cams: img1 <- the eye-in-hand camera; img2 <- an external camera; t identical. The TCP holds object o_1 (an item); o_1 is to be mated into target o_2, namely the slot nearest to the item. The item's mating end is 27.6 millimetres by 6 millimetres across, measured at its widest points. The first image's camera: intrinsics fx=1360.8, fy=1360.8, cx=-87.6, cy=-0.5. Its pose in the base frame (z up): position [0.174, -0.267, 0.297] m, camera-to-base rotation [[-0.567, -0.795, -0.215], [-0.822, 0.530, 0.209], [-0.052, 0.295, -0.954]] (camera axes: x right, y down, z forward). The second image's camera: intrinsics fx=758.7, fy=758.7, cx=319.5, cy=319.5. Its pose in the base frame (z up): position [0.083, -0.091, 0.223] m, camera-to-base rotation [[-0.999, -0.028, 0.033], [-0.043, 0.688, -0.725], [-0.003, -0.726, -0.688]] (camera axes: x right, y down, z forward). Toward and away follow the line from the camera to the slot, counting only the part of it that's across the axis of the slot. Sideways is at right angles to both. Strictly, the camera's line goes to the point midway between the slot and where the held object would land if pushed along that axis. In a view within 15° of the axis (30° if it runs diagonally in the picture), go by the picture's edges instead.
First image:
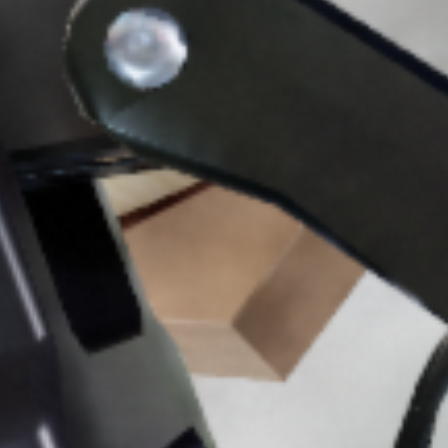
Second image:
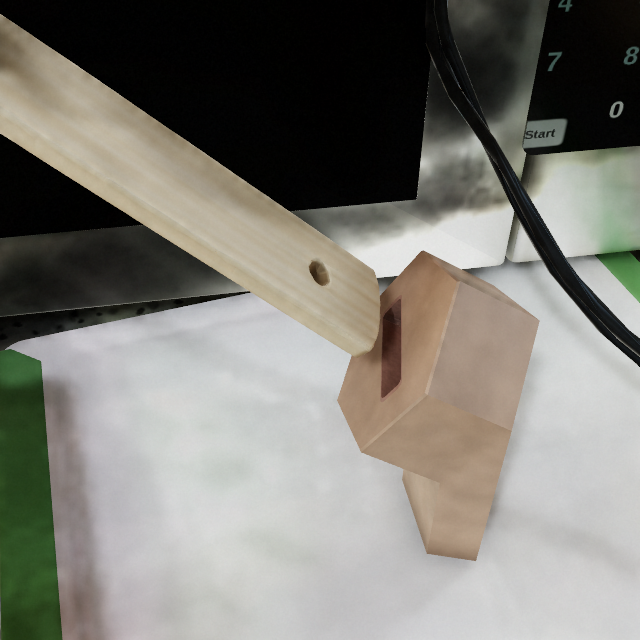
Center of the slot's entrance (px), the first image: (171, 181)
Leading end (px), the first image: (165, 180)
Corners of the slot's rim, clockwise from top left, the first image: (88, 199), (240, 120), (259, 161), (102, 241)
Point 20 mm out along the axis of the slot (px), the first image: (124, 126)
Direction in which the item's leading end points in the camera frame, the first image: [0.51, 0.34, 0.79]
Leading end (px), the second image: (374, 318)
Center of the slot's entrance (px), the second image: (391, 346)
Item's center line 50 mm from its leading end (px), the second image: (224, 219)
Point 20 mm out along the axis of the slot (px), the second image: (328, 318)
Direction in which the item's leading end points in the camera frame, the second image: [0.73, 0.46, 0.50]
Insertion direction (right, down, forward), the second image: [0.87, 0.38, 0.31]
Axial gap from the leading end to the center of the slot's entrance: 9.4 mm
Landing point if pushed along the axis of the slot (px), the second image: (403, 331)
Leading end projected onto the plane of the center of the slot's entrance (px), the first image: (186, 205)
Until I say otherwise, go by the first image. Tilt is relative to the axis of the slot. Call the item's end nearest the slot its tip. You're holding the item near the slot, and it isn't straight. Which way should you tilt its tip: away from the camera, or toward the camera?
toward
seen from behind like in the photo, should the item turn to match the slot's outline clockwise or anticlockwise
anticlockwise
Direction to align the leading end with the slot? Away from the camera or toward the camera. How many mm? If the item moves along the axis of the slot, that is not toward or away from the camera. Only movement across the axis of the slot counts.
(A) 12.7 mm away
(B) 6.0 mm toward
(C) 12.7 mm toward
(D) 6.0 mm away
D
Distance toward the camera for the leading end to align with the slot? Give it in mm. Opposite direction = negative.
-6.0
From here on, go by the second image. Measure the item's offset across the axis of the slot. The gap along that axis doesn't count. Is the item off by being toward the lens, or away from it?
Toward the lens, 3.4 mm.
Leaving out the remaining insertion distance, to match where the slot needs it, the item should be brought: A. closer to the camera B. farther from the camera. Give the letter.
B
